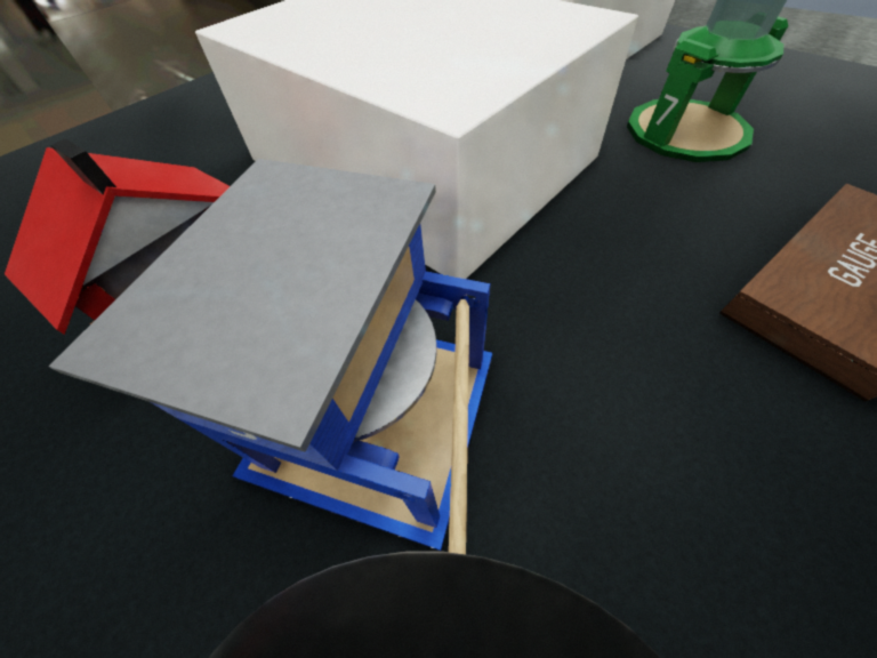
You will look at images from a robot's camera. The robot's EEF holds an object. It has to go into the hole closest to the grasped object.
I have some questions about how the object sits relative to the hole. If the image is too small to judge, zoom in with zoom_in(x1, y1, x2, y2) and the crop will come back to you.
zoom_in(410, 240, 530, 360)
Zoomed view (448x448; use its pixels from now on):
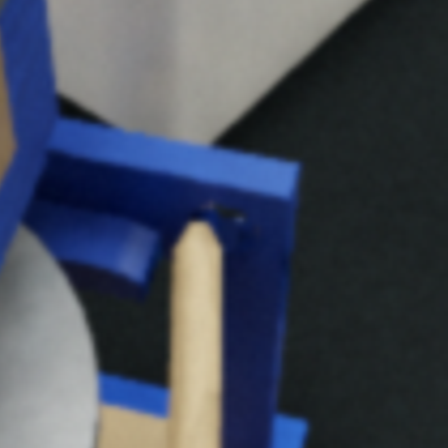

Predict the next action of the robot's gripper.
Tilt the object's tail end 15° to the left and 4° toward the viewer, pivoting on its leading end. Move the object 4.3 mm to the right and 1.8 mm away from the viewer. Then guide it straight in.
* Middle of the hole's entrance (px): (224, 229)
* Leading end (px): (198, 225)
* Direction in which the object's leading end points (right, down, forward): [0.05, -0.89, 0.45]
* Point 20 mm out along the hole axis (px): (193, 322)
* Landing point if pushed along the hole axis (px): (202, 215)
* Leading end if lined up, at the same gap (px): (221, 239)
